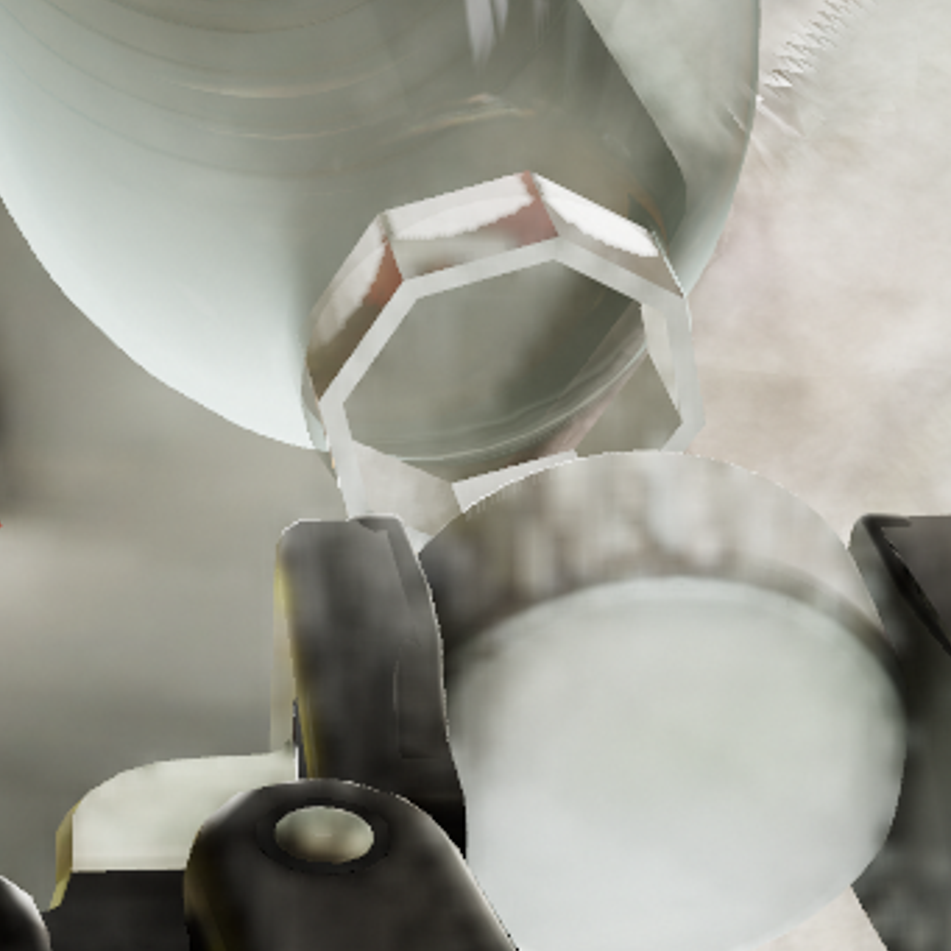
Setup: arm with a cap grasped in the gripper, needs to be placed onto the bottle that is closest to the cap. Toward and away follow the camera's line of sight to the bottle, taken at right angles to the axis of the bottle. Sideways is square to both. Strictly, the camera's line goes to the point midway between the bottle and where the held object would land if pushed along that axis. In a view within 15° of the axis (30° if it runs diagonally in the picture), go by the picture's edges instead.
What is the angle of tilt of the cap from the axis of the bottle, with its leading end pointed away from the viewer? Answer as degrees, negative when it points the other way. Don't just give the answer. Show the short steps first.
Leading end at (617,665)
10 mm back along its center line: (648,767)
If it were straight, that would be at (661,774)
The difference has a component of 11.1 px toward the viewer
At about 13.15 px/mm, that's 11.1 / 13.15 = 0.8 mm
Its rear end leans asin(0.8 / 10) = 5° that way, so its leading end points away from the viewer
Answer: 5

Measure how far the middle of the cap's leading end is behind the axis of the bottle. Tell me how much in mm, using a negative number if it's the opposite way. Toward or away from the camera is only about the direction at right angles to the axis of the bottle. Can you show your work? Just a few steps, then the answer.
Leading end at (617,665), bottle at (513,413)
Gap along the axis ≈ 16.2 mm
Pushed straight on, it lands at (556,507)
Its miss has a component of 102.9 px away from the viewer
Scale that way ≈ 12.85 px/mm
Offset = 102.9 / 12.85 = 8.0 mm
Answer: 8.0

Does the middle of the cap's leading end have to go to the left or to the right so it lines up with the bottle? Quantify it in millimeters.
Left, 0.3 mm

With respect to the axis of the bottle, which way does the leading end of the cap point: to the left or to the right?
Right

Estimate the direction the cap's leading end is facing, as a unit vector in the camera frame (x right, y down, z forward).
[-0.03, -0.55, 0.84]
